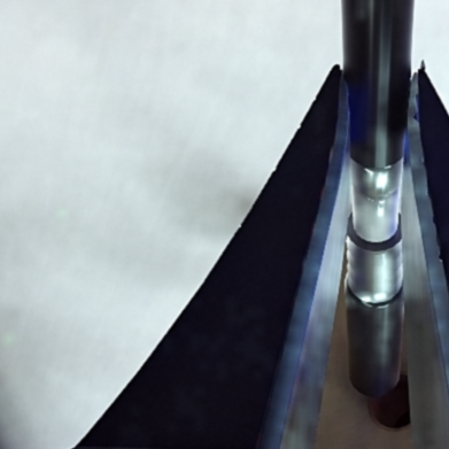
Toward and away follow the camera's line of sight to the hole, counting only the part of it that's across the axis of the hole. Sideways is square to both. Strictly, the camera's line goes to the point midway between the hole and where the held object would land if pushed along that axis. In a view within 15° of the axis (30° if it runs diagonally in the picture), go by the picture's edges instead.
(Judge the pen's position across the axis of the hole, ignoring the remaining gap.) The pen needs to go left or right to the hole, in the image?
Right
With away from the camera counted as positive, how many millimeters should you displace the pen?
-7.7 mm
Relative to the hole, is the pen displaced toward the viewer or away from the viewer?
Away from the viewer
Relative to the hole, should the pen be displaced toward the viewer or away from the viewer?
Toward the viewer
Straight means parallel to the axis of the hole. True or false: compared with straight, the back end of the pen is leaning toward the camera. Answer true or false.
true
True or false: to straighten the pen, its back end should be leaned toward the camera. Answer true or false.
false
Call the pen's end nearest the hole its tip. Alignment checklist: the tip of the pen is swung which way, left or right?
left
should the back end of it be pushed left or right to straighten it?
left
